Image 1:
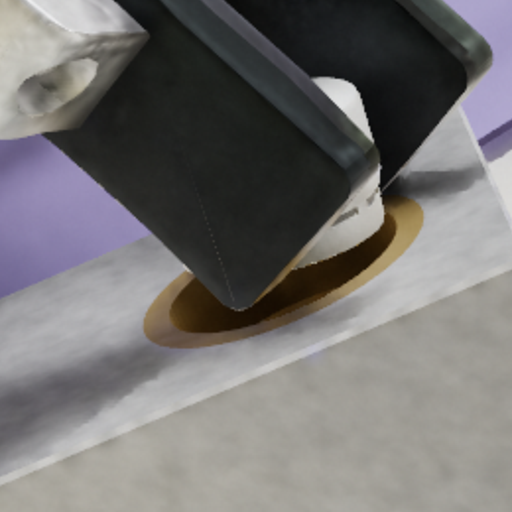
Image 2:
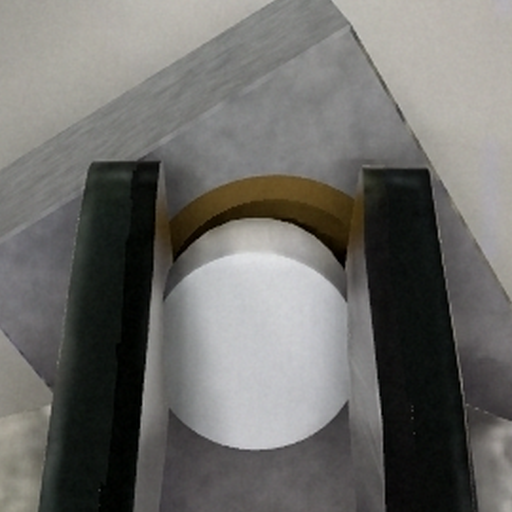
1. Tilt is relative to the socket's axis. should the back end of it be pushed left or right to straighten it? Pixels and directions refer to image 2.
right
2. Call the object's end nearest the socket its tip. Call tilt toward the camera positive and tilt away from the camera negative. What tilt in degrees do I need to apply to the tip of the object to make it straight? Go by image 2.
+8°
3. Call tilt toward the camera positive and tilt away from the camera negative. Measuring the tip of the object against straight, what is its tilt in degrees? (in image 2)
-8°
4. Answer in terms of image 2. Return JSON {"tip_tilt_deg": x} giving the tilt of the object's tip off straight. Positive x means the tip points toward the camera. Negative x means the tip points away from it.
{"tip_tilt_deg": -8}
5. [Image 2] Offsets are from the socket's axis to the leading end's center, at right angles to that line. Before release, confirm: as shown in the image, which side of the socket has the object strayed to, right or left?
Left
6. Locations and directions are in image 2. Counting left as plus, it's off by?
2 mm
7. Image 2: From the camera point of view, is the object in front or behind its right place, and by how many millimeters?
In front, 1 mm
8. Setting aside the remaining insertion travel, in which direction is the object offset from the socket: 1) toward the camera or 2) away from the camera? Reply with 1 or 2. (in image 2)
1
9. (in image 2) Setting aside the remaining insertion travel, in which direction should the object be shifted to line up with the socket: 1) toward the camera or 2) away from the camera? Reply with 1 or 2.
2
